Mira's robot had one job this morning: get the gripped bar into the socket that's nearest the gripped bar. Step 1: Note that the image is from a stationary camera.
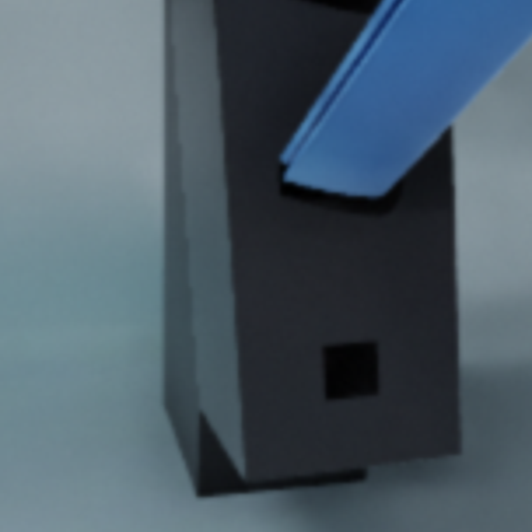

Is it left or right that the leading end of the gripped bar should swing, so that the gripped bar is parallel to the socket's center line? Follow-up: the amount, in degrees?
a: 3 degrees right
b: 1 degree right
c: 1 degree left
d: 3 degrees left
a
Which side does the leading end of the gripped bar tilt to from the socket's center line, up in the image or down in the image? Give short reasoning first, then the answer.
Leading end at [338, 166]
30 mm back along its center line: [428, 52]
If it were straight, that would be at [418, 179]
The difference has a component of 127.3 px up in the image
At about 11.34 px/mm, that's 127.3 / 11.34 = 11.2 mm
Its rear end leans asin(11.2 / 30) = 22° that way, so its leading end points down in the image
Final answer: down
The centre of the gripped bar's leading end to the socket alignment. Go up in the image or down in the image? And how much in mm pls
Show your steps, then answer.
Leading end at [338, 166], socket at [342, 177]
Gap along the axis ≈ 6.9 mm
Pushed straight in, it lands at [324, 163]
Its miss has a component of 14.0 px up in the image
Scale that way ≈ 8.58 px/mm
Offset = 14.0 / 8.58 = 1.6 mm
Final answer: down, 1.6 mm
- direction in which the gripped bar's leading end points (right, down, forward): [-0.34, 0.20, 0.92]
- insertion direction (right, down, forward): [-0.31, -0.19, 0.93]
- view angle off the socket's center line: 14 degrees
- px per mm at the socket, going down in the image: 8.5
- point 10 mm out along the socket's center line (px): [364, 181]
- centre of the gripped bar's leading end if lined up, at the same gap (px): [357, 180]
